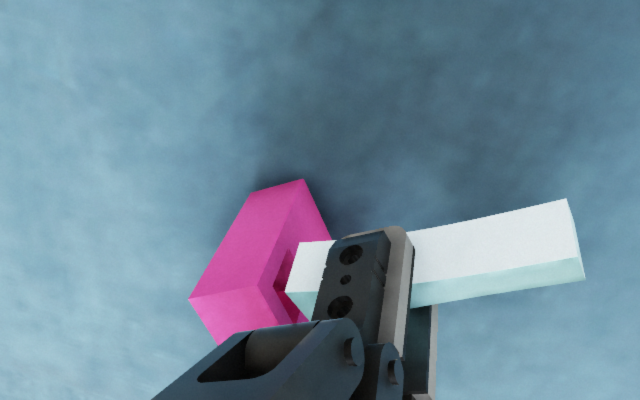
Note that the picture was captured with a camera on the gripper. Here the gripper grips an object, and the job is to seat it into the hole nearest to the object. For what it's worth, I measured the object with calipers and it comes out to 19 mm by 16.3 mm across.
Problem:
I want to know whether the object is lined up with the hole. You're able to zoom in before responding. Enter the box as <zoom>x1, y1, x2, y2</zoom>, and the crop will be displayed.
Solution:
<zoom>260, 50, 610, 400</zoom>
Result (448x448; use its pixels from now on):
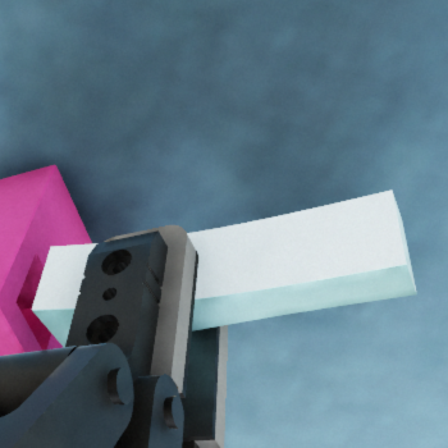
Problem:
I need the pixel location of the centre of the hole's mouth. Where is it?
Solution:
x=40, y=302
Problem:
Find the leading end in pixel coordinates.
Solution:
x=58, y=298
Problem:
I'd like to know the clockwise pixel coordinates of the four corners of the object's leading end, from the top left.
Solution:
x=50, y=246, x=82, y=288, x=67, y=351, x=31, y=309
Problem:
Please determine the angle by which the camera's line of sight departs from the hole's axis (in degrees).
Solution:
64°
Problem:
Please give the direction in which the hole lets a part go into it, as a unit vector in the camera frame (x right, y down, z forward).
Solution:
[-0.91, 0.23, 0.35]
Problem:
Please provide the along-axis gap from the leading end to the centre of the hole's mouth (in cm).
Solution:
0.8 cm
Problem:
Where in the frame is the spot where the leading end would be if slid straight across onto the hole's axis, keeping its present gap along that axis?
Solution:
x=69, y=296
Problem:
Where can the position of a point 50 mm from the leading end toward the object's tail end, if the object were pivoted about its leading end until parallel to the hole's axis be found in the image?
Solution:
x=269, y=256
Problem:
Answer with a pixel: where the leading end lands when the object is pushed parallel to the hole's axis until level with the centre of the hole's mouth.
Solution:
x=29, y=304
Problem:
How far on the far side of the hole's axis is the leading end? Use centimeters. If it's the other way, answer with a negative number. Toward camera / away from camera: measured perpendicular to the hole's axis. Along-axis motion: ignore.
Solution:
-0.6
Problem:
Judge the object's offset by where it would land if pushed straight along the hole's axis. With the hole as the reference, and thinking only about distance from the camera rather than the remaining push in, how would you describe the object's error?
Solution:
Closer to the camera than the target
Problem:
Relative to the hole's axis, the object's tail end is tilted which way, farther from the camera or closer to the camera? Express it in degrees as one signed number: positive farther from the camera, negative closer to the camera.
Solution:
-7
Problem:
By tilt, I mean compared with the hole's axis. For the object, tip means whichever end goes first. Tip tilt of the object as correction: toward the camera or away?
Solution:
As correction, the tip should be tilted 7° toward the camera.
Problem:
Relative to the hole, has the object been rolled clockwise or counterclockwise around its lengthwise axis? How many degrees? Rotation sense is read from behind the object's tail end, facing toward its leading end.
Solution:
Counterclockwise, 11°
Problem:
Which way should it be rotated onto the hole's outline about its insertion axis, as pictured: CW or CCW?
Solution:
CW
